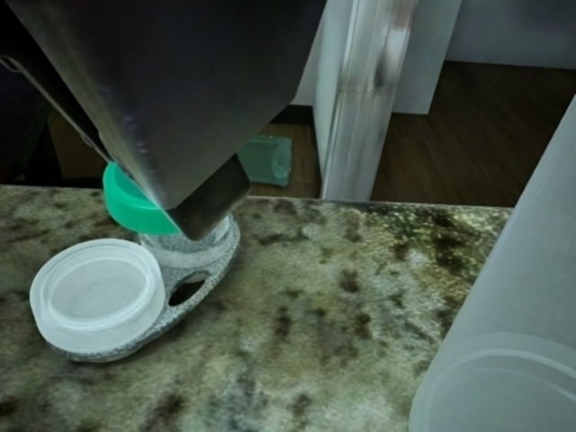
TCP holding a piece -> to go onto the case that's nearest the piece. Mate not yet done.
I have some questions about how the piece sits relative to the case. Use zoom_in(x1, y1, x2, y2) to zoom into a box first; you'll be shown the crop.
zoom_in(70, 120, 340, 390)
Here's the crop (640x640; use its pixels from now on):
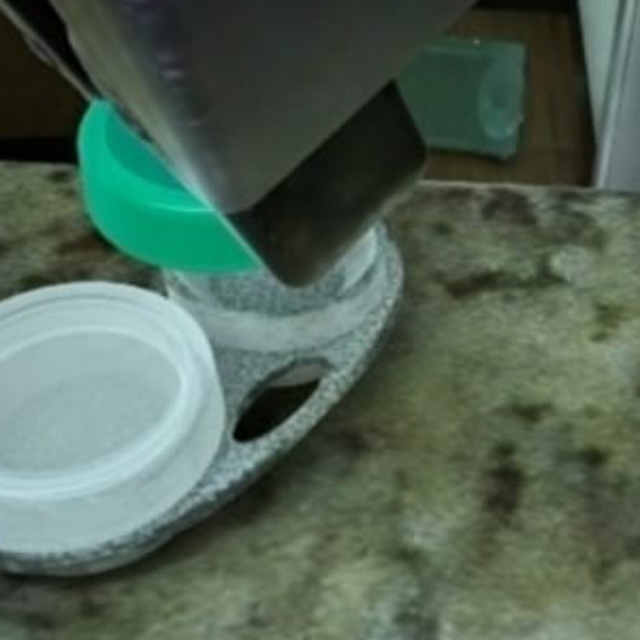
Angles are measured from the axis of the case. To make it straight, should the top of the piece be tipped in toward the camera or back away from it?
It should be tipped 3 degrees back away from the camera.
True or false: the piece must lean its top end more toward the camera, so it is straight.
False
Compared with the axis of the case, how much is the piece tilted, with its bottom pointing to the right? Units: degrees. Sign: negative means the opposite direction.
0
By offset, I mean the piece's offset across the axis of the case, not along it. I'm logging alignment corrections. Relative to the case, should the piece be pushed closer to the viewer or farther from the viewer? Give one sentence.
It should be pushed farther from the viewer.
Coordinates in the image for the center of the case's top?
(274, 240)
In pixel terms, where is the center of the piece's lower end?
(226, 179)
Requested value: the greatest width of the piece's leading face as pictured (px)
277 px
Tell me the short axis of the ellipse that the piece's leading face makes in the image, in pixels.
174 px
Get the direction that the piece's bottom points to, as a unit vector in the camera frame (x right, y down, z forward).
[-0.09, 0.73, 0.68]
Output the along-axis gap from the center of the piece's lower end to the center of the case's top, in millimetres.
11.8 mm
